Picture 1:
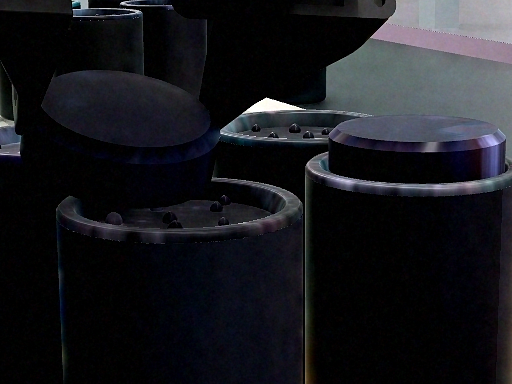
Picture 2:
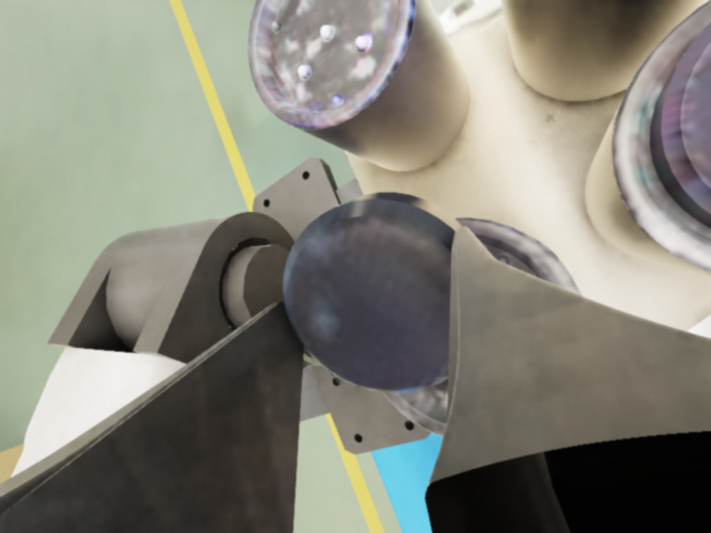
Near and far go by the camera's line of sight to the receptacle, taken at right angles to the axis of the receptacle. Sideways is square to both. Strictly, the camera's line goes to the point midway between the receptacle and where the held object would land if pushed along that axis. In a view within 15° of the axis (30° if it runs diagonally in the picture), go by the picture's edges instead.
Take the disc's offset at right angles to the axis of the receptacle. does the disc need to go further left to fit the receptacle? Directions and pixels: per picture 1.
no
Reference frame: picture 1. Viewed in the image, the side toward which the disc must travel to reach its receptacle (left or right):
Right
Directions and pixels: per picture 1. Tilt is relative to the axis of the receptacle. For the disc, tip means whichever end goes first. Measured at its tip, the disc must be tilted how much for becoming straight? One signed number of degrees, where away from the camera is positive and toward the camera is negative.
-16°
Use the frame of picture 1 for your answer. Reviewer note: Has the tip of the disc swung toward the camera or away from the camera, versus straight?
The tip has swung 16° away from the camera.
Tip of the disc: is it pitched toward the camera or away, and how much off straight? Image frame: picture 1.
Away, 16°
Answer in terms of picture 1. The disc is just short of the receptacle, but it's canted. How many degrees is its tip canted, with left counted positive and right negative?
+10°
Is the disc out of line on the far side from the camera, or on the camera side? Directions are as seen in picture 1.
On the far side from the camera, 16.1 mm.
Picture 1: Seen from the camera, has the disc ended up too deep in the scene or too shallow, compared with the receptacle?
Too deep
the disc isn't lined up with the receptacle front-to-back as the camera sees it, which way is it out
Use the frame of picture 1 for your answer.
back, away from the camera
